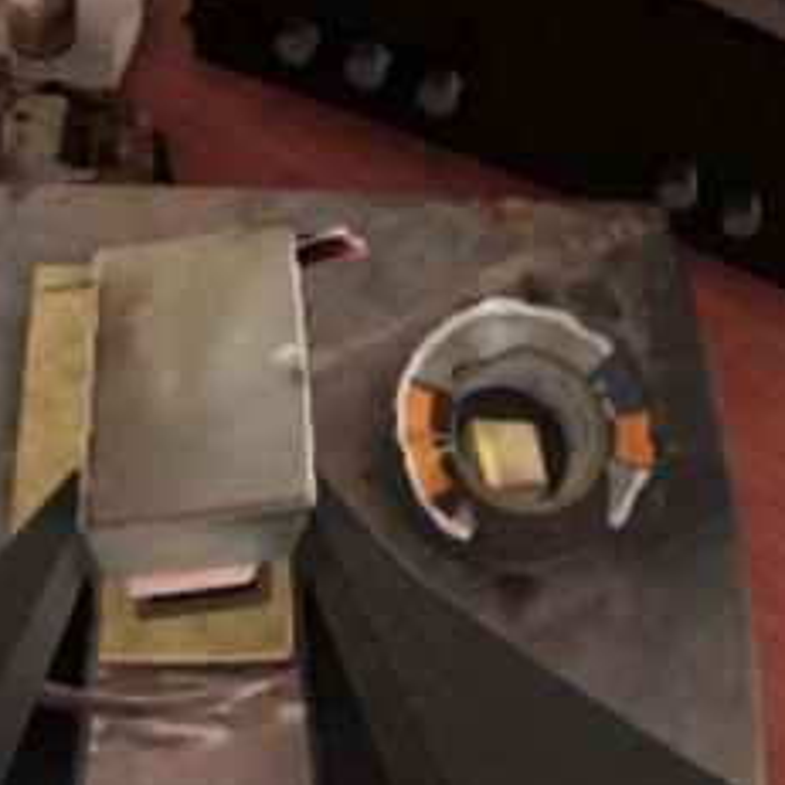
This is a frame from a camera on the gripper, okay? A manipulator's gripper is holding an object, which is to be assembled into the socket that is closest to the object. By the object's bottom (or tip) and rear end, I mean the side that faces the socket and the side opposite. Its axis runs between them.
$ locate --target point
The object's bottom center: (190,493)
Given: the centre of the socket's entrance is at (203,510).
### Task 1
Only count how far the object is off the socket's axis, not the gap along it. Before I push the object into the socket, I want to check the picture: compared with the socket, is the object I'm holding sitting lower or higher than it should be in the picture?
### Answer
lower

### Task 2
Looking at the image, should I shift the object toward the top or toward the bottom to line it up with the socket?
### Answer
Shift it toward the top of the image.

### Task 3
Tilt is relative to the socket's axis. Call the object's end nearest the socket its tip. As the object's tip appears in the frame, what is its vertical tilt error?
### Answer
Tip tilted down

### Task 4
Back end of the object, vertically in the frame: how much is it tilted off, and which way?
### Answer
2°, up

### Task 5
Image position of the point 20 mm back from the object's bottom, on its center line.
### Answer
(187,454)

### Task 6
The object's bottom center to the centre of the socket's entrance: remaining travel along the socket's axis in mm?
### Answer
Unclear when looking along the axis: about 17 to 35 mm. A look from the side would help.

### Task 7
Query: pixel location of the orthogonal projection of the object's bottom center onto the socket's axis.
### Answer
(203,476)

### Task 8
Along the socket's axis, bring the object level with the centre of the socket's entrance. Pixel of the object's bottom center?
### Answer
(192,525)
